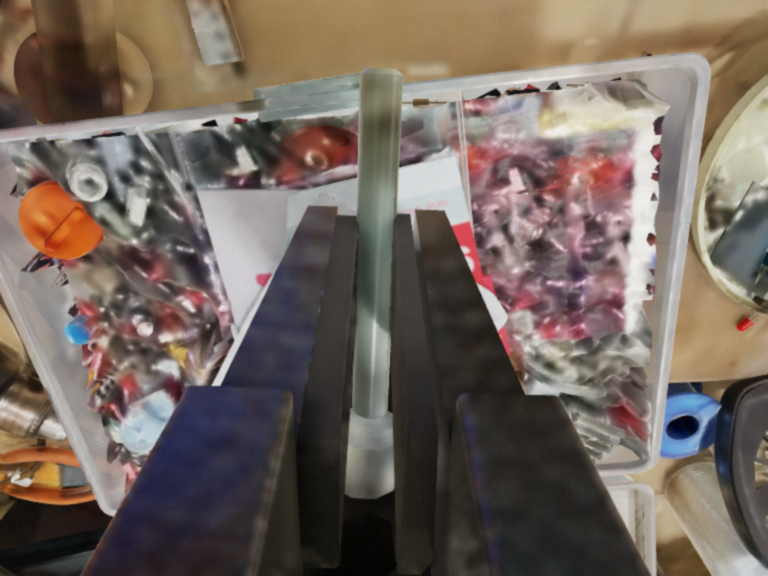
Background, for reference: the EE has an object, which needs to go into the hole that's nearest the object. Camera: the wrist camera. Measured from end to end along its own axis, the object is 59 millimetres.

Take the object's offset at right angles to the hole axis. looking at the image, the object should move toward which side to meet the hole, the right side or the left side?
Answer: the left side
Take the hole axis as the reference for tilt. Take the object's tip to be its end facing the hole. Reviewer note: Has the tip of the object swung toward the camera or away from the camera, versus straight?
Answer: The tip has swung 4.1° toward the camera.
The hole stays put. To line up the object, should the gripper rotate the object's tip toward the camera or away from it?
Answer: Rotate the tip 4.1° away from the camera.
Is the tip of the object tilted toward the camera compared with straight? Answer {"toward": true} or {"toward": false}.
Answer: {"toward": true}
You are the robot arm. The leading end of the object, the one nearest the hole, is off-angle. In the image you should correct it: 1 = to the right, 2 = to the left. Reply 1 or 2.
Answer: 1
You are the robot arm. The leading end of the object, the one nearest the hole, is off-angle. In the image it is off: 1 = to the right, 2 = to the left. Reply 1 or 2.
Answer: 2
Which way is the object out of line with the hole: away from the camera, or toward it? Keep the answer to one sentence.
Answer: It is out of line away from the camera.
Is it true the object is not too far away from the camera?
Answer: No
